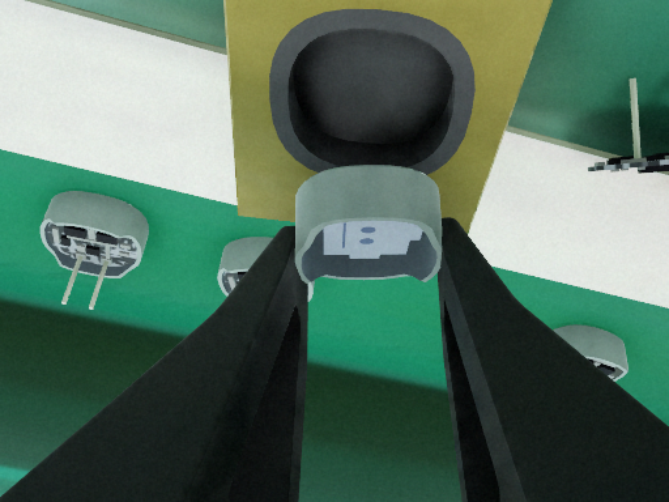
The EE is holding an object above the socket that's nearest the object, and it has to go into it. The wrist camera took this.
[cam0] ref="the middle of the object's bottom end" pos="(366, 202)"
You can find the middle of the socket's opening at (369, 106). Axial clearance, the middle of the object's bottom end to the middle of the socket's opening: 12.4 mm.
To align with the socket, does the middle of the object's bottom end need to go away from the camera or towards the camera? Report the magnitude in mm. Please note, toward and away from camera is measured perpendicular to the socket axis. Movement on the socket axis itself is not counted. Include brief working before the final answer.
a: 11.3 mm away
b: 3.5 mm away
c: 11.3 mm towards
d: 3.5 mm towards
Leading end at (366, 202), socket at (369, 106)
Gap along the axis ≈ 12.4 mm
Pushed straight in, it lands at (370, 151)
Its miss has a component of 44.9 px away from the camera
Scale that way ≈ 3.98 px/mm
Offset = 44.9 / 3.98 = 11.3 mm
=> c
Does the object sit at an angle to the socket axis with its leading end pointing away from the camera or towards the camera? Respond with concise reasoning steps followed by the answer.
If it were straight, the object would be seen about 50° from end-on
It's seen about 64° from end-on
Its back end leans 64 - 50 = 14° away from the camera, so its leading end points towards the camera
=> Towards
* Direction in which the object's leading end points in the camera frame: [-0.01, -0.93, 0.37]
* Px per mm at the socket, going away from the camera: 4.3
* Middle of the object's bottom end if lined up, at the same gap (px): (365, 158)
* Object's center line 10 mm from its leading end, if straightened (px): (362, 247)
